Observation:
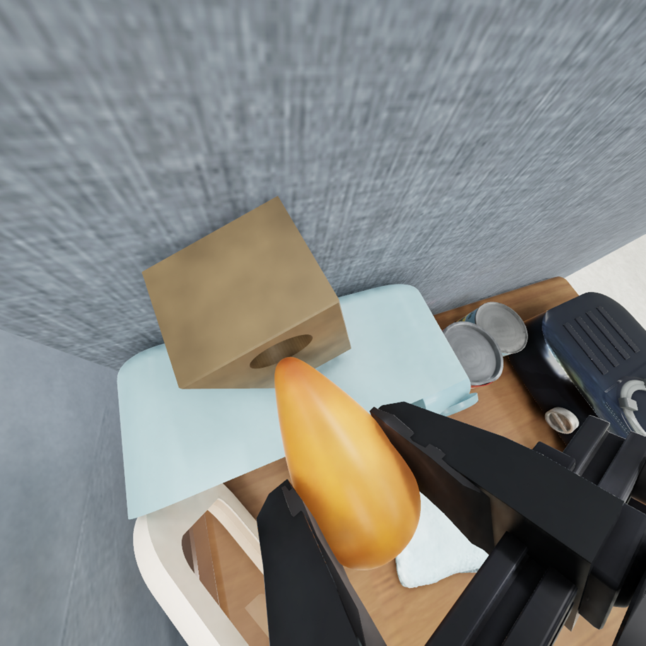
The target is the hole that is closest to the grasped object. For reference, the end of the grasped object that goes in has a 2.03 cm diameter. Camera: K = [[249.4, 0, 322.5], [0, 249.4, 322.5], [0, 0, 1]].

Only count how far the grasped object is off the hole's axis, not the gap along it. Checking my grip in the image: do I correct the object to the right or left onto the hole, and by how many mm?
Right, 0.9 mm

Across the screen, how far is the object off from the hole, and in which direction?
0.9 mm to the left

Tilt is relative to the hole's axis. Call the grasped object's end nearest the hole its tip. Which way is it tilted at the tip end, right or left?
left

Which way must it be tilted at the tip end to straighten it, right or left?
right

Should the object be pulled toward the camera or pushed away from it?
pulled

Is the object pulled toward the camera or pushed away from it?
pushed

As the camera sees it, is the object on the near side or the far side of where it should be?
the far side
